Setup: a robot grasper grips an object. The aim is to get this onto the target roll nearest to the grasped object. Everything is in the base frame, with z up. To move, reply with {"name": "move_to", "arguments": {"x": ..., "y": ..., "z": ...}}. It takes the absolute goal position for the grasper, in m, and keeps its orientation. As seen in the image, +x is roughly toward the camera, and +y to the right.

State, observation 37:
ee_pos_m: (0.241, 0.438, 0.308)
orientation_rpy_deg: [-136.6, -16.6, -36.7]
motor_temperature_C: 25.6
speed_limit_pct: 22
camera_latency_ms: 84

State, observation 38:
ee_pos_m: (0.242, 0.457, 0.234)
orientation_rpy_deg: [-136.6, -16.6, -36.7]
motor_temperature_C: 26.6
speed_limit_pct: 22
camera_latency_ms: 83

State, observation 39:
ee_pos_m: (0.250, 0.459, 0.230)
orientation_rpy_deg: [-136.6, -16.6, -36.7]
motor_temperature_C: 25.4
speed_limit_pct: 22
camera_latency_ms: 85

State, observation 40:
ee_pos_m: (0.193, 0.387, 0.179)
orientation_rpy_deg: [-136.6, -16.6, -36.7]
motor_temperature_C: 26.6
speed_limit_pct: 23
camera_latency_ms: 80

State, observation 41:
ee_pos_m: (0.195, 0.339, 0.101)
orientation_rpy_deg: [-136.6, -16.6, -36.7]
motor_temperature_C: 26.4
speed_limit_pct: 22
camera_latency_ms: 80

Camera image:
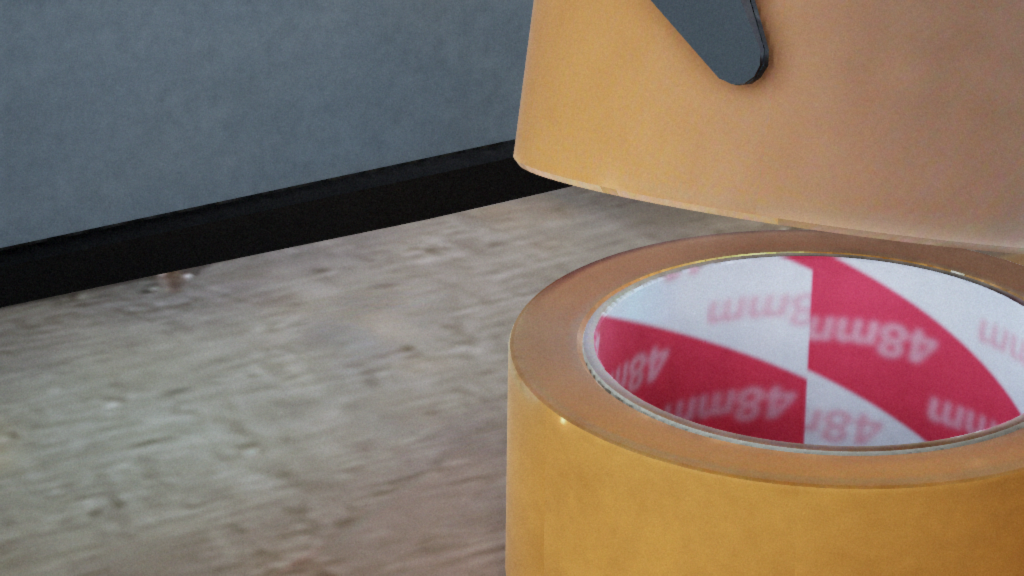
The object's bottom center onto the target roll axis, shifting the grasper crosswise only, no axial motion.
{"name": "move_to", "arguments": {"x": 0.196, "y": 0.339, "z": 0.101}}
